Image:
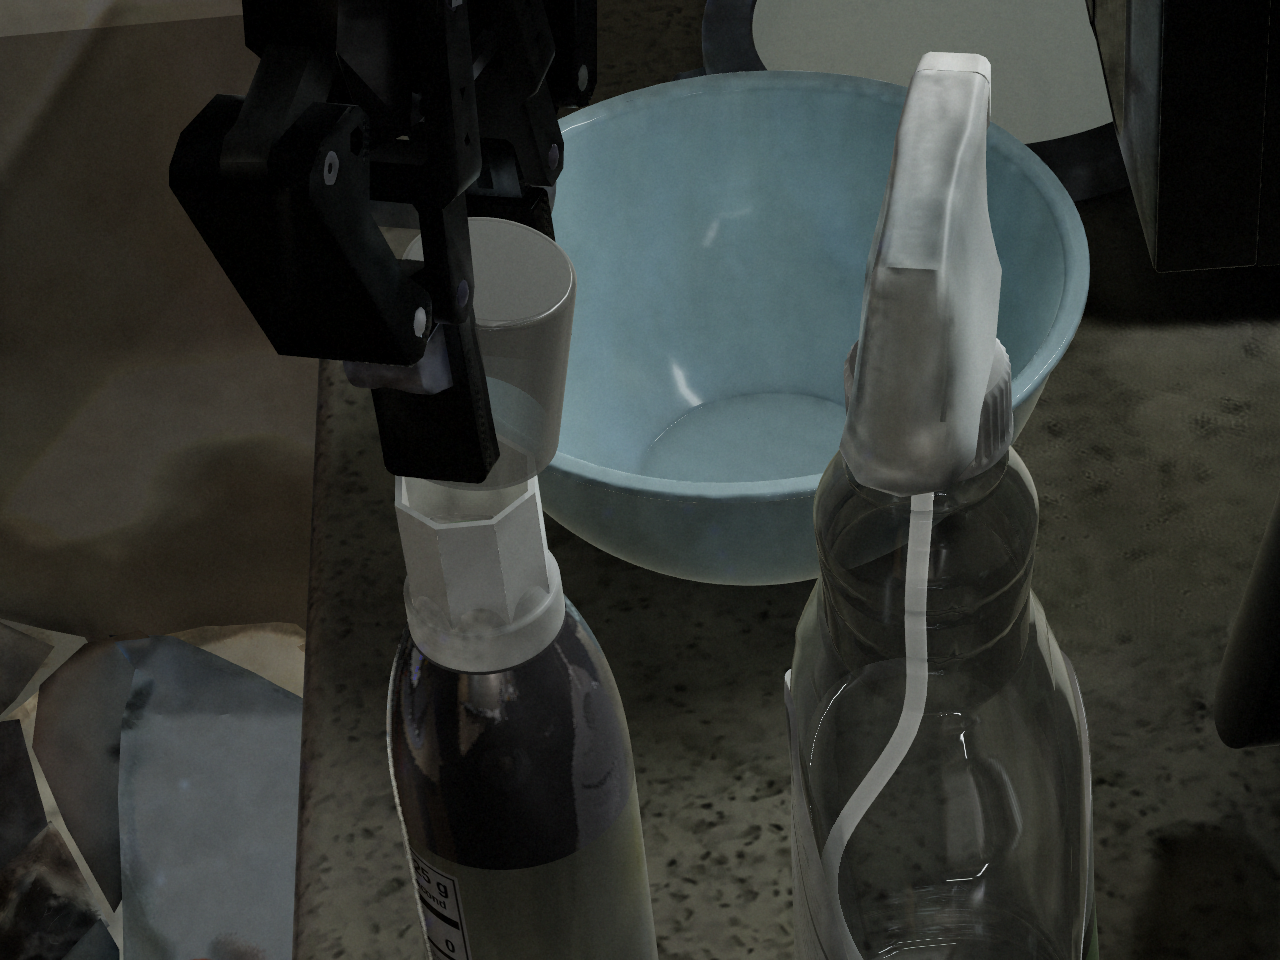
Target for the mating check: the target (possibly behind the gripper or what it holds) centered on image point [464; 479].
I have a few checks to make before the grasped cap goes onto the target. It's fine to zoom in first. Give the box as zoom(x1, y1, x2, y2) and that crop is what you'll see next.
zoom(250, 210, 710, 670)
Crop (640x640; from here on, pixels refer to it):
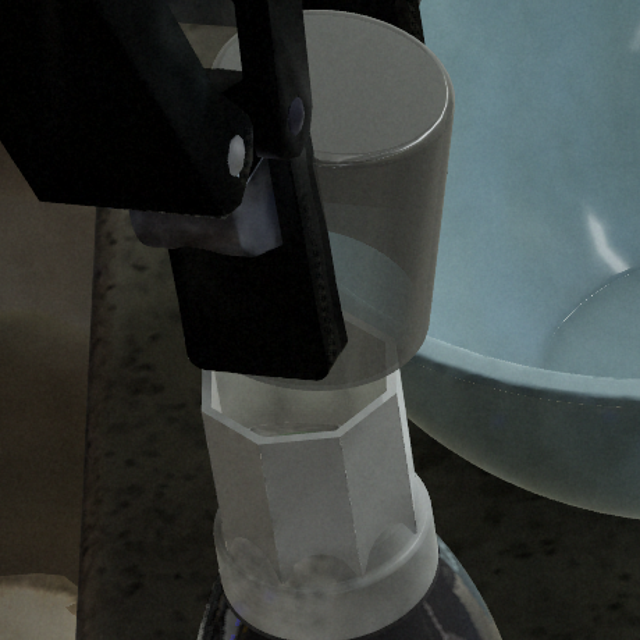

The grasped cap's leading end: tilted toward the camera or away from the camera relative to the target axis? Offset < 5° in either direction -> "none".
none

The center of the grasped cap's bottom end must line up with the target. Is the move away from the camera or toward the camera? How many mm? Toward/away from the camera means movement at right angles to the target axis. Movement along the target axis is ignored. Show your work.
Leading end at (304, 305), target at (298, 374)
Gap along the axis ≈ 11.9 mm
Pushed straight on, it lands at (314, 367)
Its miss has a component of 4.7 px away from the camera
Scale that way ≈ 4.61 px/mm
Offset = 4.7 / 4.61 = 1.0 mm
Final answer: 1.0 mm toward
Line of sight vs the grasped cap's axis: 49°
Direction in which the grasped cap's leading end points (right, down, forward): [-0.13, 0.74, 0.66]
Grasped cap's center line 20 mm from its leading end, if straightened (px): (287, 197)
